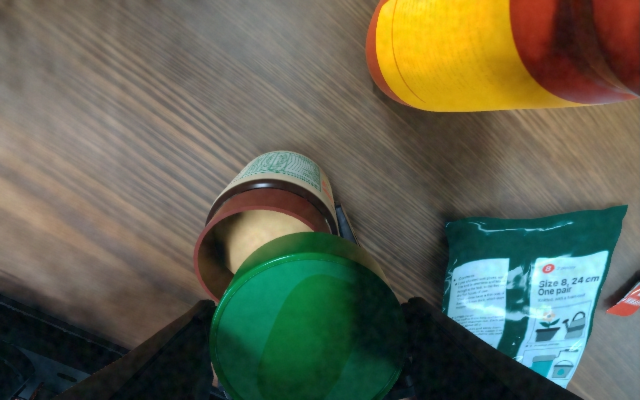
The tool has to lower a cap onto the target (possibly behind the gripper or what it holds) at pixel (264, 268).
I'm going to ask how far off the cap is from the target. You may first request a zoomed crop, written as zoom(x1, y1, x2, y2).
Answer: zoom(100, 60, 440, 400)
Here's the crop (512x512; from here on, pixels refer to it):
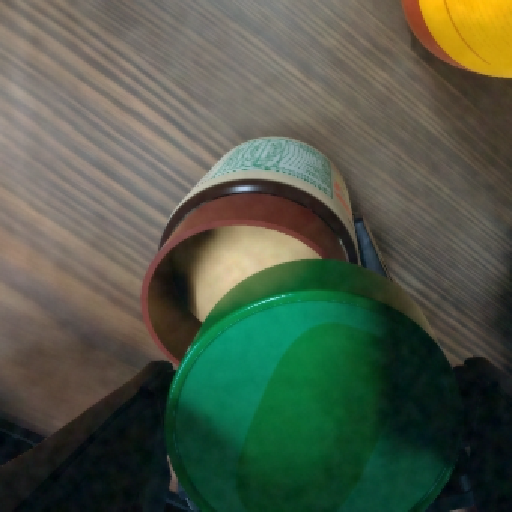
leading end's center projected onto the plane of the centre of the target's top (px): [317, 349]
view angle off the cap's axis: 33°
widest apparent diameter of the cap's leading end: 248 px
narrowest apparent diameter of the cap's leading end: 224 px
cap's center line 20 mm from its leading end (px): [315, 431]
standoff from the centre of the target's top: 10.5 mm
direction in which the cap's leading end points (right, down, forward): [-0.03, -0.18, 0.98]
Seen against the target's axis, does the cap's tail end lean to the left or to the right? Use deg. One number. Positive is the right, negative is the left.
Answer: -1
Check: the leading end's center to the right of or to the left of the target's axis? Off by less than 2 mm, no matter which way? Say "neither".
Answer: right
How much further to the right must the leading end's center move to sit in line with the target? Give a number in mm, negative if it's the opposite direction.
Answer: -21.0
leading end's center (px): [316, 377]
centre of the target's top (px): [247, 314]
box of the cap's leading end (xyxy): [190, 258, 439, 483]
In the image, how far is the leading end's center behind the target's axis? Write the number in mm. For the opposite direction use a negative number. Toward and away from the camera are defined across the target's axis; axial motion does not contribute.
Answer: 9.8
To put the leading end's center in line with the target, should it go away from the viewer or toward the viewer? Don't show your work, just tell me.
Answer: toward
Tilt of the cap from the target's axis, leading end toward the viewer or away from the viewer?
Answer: away
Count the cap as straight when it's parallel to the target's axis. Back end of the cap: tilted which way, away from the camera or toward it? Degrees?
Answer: Toward the camera, 13°
